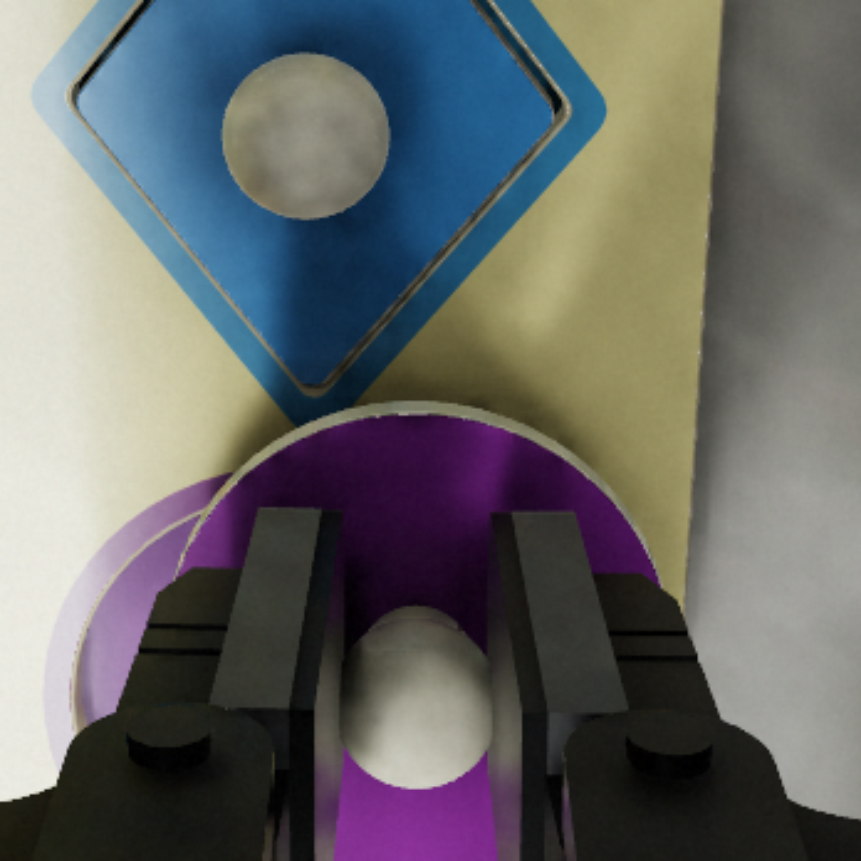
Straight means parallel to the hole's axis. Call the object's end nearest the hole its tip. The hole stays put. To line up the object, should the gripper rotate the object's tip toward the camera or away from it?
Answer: Rotate the tip 6° toward the camera.
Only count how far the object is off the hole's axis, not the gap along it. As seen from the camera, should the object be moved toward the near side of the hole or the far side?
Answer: far
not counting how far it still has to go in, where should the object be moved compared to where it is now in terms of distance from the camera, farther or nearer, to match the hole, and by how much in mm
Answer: farther, 13.1 mm
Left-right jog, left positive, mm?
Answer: 8.6 mm
